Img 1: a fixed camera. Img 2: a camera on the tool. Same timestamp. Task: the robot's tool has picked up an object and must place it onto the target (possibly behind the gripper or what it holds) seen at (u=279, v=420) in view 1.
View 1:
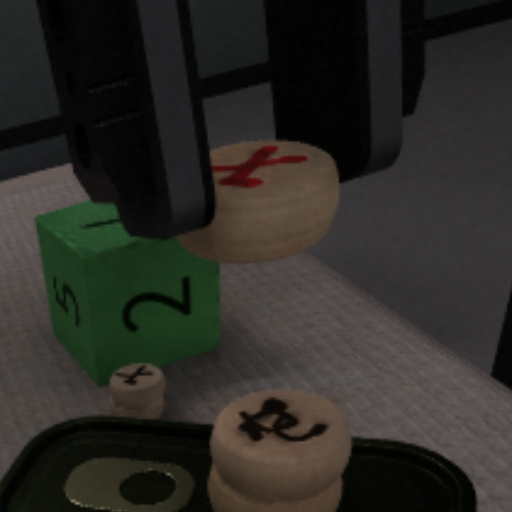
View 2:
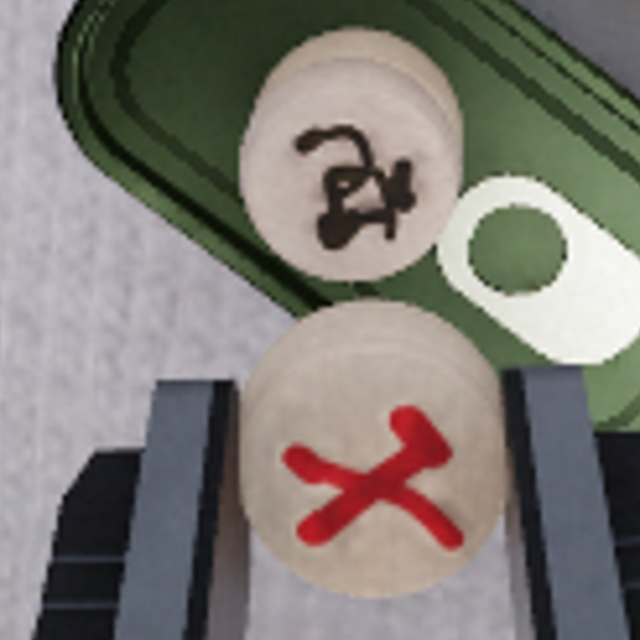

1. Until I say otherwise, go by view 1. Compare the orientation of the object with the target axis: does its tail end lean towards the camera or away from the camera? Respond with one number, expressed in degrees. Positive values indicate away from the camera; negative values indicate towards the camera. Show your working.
If it were straight, the object would be seen about 69° from end-on
It's seen about 65° from end-on
Its tail end leans 69 - 65 = 4° towards the camera, so its leading end points away from the camera
So: -4
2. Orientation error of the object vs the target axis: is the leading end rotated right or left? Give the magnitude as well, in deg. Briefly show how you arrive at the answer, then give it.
Leading end at (251, 231)
10 mm back along its center line: (253, 167)
If it were straight, that would be at (251, 166)
The difference has a component of 2.3 px right
At about 6.97 px/mm, that's 2.3 / 6.97 = 0.3 mm
Its tail end leans asin(0.3 / 10) = 2° that way, so its leading end points left
So: left, 2°
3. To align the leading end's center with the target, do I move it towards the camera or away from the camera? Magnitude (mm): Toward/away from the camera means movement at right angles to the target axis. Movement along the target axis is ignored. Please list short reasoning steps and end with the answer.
View 1: leading end at (251, 231), target at (279, 420)
View 2: leading end at (373, 416), target at (349, 188)
Let g be the gap along the axis, d the offset away from view 1's camera, and s the offset to the right in view 1
s ≈ -5.3 mm
In view 1 it looks 30.0 mm out along the axis: 0.83 g + 0.56 d + 0.01 s = 30.0
In view 2 it looks 20.0 mm out along the axis: 0.44 g + 0.81 d - 0.4 s = 20.0
Solving: g = 33.6 mm, d = 3.8 mm
So: towards, 3.8 mm
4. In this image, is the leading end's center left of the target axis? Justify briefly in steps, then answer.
Leading end at (251, 231), target at (279, 420)
Gap along the axis ≈ 33.9 mm
Pushed straight on, it lands at (250, 409)
Its miss has a component of 30.0 px left
Scale that way ≈ 5.66 px/mm
Offset = 30.0 / 5.66 = 5.3 mm
So: yes
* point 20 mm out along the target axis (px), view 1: (283, 320)
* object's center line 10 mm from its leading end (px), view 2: (372, 477)
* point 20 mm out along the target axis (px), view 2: (345, 280)
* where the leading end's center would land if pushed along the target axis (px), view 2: (375, 238)
